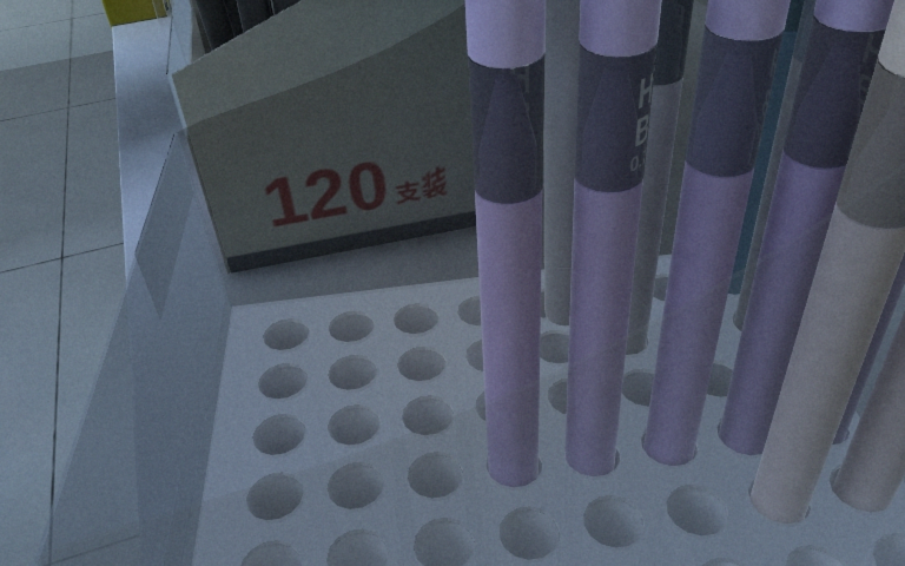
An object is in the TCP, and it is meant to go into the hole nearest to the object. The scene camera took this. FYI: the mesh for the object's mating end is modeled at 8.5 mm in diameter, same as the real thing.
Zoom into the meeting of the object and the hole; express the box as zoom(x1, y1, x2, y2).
zoom(440, 150, 690, 400)
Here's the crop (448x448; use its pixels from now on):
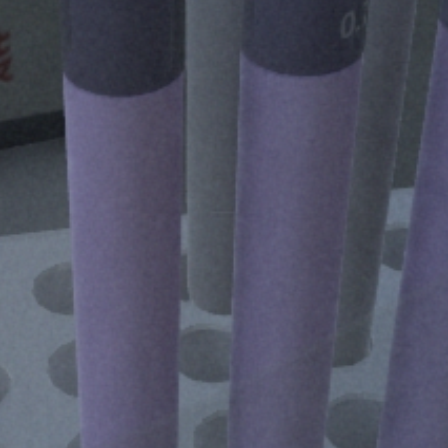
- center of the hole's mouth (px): (211, 352)
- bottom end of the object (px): (226, 299)
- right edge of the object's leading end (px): (266, 300)
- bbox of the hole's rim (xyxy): [168, 323, 254, 382]
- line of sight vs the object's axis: 57 degrees
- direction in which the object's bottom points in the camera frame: [0.06, 0.86, 0.50]
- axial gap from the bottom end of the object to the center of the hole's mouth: 7.4 mm
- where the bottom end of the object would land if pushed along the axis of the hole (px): (224, 349)
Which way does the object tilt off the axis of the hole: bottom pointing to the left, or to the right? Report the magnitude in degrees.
right, 1 degree
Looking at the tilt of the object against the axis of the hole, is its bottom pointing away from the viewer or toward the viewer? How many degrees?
toward, 9 degrees
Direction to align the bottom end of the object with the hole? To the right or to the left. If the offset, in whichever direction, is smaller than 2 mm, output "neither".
neither
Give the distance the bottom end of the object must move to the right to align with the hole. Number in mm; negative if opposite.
-1.5
